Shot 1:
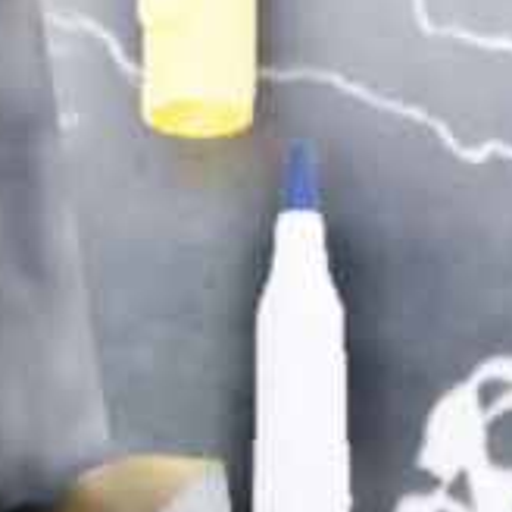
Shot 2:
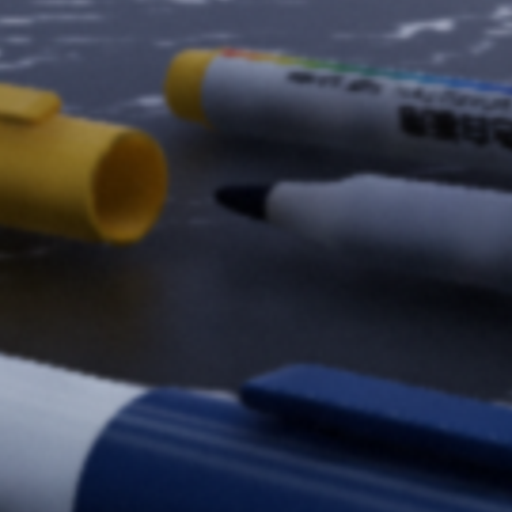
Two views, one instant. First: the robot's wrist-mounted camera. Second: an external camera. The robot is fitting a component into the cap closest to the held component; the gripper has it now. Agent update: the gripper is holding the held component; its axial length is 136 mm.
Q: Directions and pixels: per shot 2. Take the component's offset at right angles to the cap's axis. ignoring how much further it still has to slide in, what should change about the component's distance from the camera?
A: make it closer

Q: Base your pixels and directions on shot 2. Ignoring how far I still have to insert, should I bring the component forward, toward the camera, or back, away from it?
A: I should bring it forward.
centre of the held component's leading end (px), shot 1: (299, 142)
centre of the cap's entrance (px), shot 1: (197, 119)
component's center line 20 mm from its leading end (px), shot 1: (300, 345)
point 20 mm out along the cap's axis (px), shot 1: (193, 322)
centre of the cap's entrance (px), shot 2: (129, 188)
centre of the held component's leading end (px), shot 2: (215, 195)
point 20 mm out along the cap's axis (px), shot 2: (306, 222)
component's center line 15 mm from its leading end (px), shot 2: (344, 215)
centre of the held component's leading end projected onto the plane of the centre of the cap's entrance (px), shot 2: (200, 192)
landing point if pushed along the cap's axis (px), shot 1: (299, 124)
